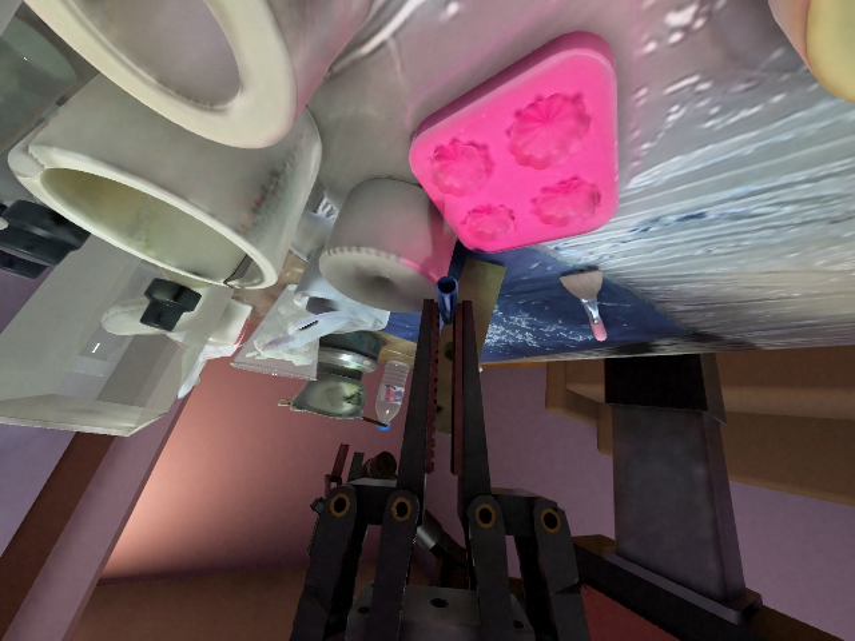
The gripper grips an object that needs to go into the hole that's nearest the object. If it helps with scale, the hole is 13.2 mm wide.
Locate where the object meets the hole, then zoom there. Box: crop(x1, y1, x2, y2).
crop(370, 250, 510, 390)
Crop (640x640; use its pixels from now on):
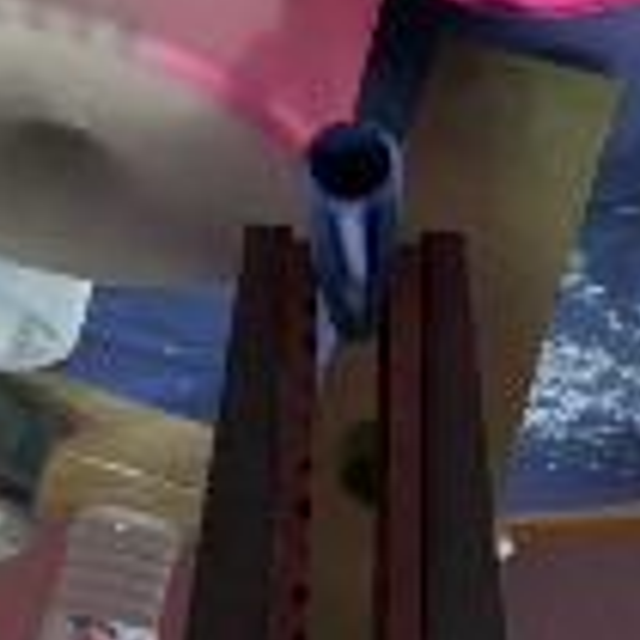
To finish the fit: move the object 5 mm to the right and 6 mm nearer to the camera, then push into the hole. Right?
Yes. It's already straight, so go ahead.
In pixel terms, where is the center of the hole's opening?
(380, 461)
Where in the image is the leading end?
(356, 320)
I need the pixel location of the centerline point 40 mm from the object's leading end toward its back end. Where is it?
(350, 163)
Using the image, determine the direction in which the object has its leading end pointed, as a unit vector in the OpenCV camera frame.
[0.09, 0.33, 0.94]
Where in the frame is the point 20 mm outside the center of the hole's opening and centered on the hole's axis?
(385, 422)
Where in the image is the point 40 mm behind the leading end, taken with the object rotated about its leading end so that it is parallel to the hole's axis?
(363, 151)
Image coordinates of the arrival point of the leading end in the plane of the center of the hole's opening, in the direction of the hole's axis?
(352, 420)
